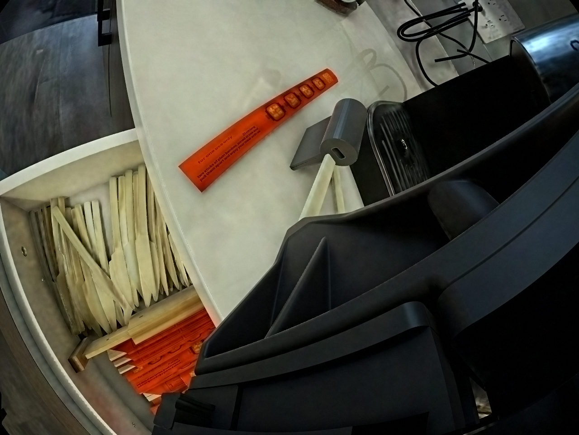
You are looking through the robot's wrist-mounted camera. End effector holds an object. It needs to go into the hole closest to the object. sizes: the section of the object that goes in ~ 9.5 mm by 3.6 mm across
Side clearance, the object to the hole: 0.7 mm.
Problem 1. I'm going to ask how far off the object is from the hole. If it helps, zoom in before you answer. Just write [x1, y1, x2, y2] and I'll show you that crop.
[300, 120, 400, 220]
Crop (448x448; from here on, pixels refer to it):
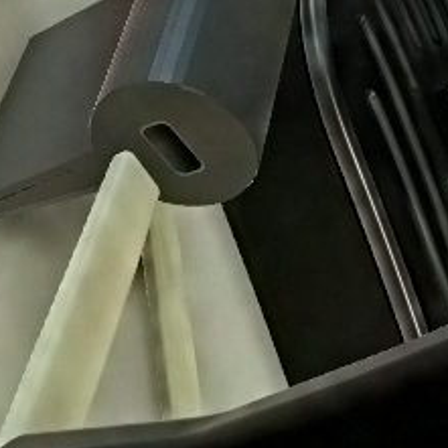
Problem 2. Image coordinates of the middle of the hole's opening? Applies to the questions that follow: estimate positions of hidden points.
(172, 148)
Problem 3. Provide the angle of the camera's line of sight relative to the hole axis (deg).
48
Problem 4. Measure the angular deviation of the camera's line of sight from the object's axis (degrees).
34
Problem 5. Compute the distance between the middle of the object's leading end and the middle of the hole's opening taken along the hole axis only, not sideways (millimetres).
8.0
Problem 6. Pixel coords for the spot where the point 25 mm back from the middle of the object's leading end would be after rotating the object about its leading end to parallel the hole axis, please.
(95, 300)
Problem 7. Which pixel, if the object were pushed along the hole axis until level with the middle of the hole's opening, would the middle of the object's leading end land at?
(150, 133)
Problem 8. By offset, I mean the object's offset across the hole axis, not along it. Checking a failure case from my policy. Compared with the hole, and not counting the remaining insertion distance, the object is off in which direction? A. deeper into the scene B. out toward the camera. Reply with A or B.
B
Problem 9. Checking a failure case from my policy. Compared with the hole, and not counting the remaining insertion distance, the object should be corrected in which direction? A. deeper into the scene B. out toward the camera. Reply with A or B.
A
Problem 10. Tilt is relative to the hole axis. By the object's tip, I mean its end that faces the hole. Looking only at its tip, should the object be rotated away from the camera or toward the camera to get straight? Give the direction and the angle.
Toward the camera, 15°
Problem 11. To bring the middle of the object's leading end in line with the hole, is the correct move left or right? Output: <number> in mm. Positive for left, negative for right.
-4.0
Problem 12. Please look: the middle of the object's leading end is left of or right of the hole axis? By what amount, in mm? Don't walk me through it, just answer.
4.0 mm left
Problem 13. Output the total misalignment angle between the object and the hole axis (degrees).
15
